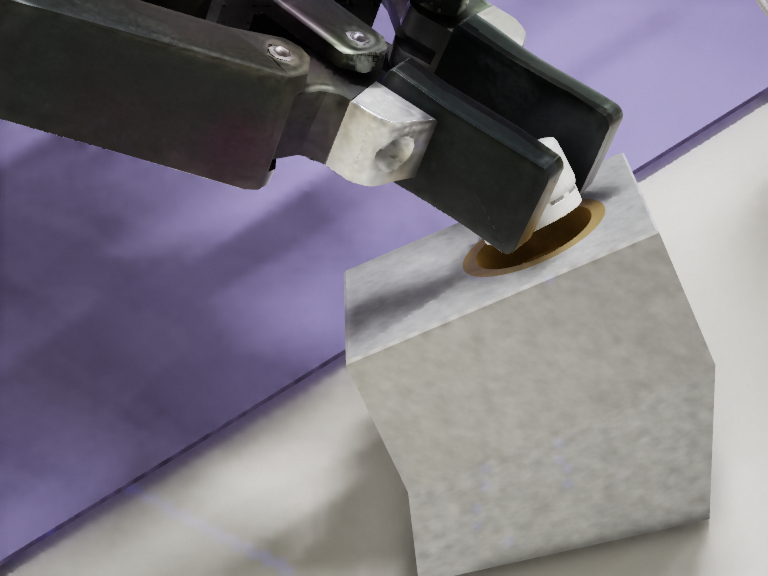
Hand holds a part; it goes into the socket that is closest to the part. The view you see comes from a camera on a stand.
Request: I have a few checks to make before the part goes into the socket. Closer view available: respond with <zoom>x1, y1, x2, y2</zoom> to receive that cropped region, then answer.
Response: <zoom>460, 110, 670, 320</zoom>
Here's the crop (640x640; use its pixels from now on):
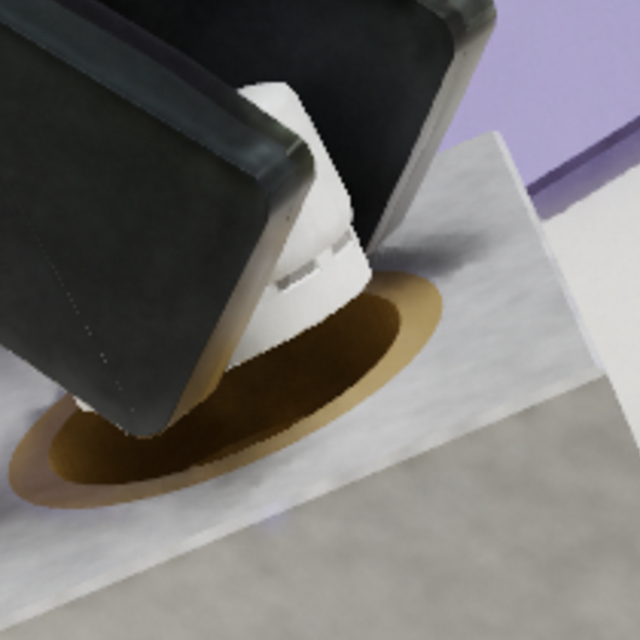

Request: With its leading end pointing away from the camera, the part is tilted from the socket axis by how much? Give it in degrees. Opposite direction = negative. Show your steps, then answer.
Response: If it were straight, the part would be seen about 71° from end-on
It's seen about 80° from end-on
Its tail end leans 80 - 71 = 9° further from the camera, so its leading end points nearer to the camera
=> -9

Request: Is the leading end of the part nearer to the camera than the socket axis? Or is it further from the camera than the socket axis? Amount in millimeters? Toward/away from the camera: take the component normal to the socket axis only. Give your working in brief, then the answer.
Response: Leading end at x=225, y=340, socket at x=223, y=387
Gap along the axis ≈ 2.5 mm
Pushed straight in, it lands at x=240, y=373
Its miss has a component of 6.0 px further from the camera
Scale that way ≈ 5.14 px/mm
Offset = 6.0 / 5.14 = 1.2 mm
=> 1.2 mm further
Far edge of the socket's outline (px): x=199, y=331
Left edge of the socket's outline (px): x=49, y=465
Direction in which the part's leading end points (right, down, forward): [0.42, 0.89, 0.17]
